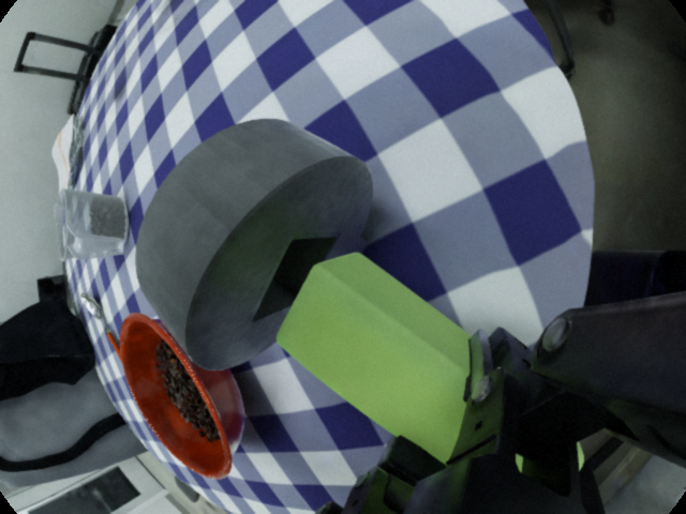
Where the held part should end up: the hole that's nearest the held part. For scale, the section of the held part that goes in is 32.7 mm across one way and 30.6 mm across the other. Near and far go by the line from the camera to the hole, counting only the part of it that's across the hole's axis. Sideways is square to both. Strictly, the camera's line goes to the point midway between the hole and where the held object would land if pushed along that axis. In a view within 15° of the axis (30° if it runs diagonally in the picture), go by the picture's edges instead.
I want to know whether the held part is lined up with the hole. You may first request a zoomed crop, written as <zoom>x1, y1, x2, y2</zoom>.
<zoom>210, 140, 540, 470</zoom>
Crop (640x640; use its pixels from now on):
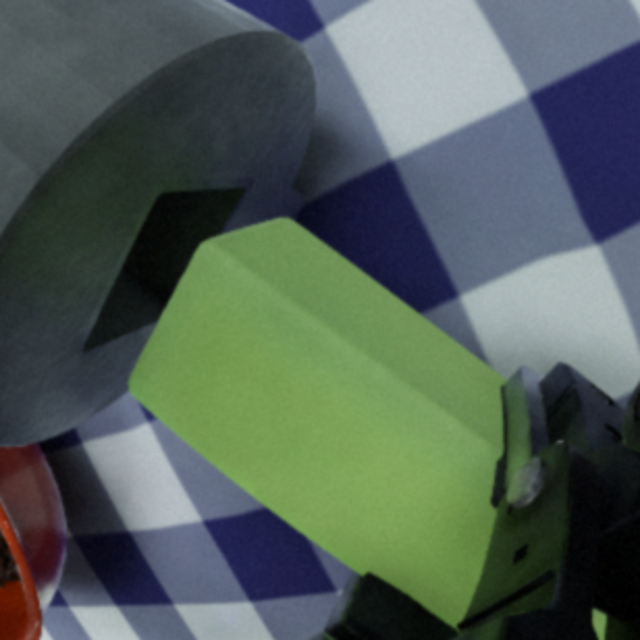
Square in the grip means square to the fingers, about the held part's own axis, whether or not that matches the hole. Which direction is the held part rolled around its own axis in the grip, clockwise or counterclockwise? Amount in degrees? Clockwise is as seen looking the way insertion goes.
counterclockwise, 1°
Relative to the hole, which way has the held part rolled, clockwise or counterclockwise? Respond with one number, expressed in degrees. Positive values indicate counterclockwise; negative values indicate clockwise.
2
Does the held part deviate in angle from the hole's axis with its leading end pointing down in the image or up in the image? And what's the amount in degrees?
0°
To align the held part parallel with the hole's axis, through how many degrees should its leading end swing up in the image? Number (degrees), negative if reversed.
0
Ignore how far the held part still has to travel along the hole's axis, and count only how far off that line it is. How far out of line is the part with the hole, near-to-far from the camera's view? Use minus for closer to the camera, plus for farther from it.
-5.4 mm
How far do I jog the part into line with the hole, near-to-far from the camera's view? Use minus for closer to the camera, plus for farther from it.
+5.4 mm
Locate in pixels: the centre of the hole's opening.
(167, 265)
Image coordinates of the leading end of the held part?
(203, 292)
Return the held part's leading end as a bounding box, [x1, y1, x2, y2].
[119, 210, 278, 383]
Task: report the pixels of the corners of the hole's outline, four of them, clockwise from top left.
(158, 193), (248, 184), (173, 313), (78, 356)
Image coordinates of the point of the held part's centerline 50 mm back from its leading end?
(435, 468)
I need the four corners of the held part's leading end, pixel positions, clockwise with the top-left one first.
(198, 235), (278, 210), (205, 330), (119, 383)
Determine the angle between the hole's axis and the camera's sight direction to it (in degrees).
69°
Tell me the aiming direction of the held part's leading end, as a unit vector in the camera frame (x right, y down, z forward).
[-0.78, -0.57, 0.26]
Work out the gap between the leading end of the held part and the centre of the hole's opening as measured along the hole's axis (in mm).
10.3 mm
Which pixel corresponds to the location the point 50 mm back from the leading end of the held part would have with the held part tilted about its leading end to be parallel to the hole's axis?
(435, 471)
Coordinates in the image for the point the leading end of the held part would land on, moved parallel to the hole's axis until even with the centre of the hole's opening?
(160, 257)
